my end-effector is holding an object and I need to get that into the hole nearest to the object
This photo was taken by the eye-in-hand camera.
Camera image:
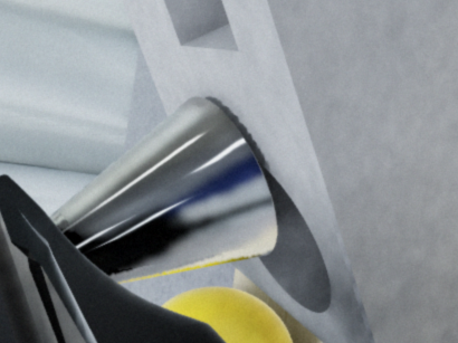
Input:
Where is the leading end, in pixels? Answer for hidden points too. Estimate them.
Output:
x=225, y=176
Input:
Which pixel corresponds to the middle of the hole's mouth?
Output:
x=271, y=230
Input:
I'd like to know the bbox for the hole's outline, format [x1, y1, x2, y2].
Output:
[223, 150, 330, 312]
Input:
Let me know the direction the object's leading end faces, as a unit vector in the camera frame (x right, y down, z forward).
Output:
[0.87, -0.38, 0.31]
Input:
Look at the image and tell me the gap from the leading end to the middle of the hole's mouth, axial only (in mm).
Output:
3.4
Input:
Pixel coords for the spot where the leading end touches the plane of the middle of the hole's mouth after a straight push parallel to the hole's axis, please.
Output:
x=237, y=169
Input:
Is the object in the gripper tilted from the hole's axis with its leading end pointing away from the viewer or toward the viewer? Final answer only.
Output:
away
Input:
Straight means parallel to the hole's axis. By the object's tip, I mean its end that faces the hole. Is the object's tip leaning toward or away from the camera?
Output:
It's leaning away from the camera.
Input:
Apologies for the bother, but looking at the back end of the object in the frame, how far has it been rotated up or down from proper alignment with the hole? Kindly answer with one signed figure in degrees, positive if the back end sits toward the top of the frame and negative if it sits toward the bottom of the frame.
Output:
+2°
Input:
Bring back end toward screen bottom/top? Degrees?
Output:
Toward screen bottom, 2°
